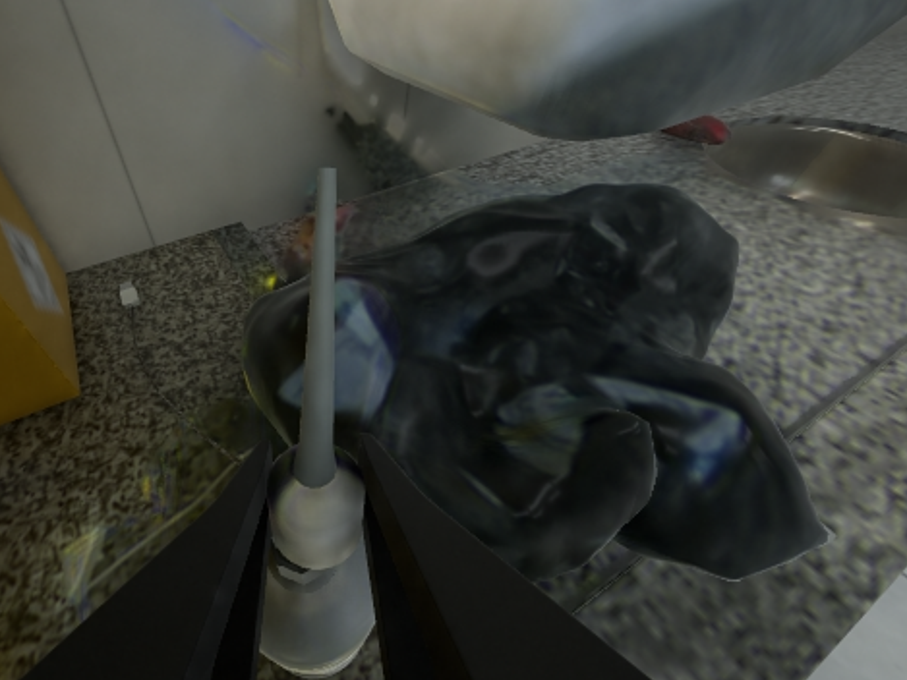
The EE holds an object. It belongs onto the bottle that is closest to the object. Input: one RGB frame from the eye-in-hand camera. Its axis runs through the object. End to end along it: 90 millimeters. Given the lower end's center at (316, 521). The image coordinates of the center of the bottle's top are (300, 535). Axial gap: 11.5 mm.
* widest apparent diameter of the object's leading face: 91 px
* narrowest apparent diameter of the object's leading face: 87 px
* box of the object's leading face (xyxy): [271, 481, 362, 569]
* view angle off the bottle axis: 16°
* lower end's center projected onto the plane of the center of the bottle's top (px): (317, 534)
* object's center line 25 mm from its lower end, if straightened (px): (314, 486)
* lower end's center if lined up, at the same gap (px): (298, 523)
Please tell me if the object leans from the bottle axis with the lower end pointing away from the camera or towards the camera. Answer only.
towards
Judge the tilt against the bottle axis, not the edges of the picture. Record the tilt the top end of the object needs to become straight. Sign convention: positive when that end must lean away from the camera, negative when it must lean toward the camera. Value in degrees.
-13°
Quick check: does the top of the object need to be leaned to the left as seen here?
Yes.
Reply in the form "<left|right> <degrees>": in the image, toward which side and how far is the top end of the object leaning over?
right 2
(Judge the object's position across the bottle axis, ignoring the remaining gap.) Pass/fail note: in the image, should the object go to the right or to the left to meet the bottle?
To the left
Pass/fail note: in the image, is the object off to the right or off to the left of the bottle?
Off to the right
